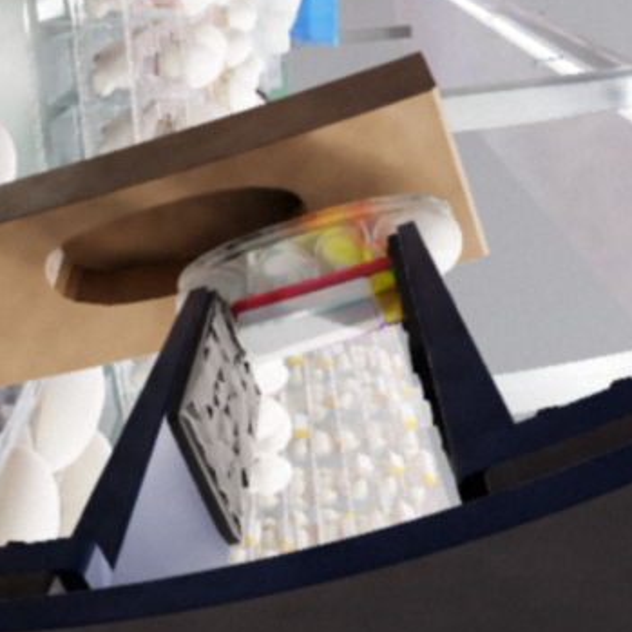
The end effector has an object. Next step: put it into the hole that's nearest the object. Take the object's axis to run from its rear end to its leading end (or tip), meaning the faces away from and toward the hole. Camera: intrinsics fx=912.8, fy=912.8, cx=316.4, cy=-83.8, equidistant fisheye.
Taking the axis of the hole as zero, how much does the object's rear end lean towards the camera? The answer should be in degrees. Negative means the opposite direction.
-1
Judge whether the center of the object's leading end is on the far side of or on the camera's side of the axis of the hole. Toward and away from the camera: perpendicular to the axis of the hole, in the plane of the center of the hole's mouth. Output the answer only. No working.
Camera's side
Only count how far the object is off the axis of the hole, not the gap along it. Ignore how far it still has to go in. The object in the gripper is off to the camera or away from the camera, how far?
To the camera, 7.0 mm.
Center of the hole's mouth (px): (174, 249)
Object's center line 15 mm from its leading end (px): (320, 301)
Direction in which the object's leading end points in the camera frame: [-0.07, -0.26, 0.96]
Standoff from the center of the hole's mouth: 11.8 mm
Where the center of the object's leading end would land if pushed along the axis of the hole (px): (311, 226)
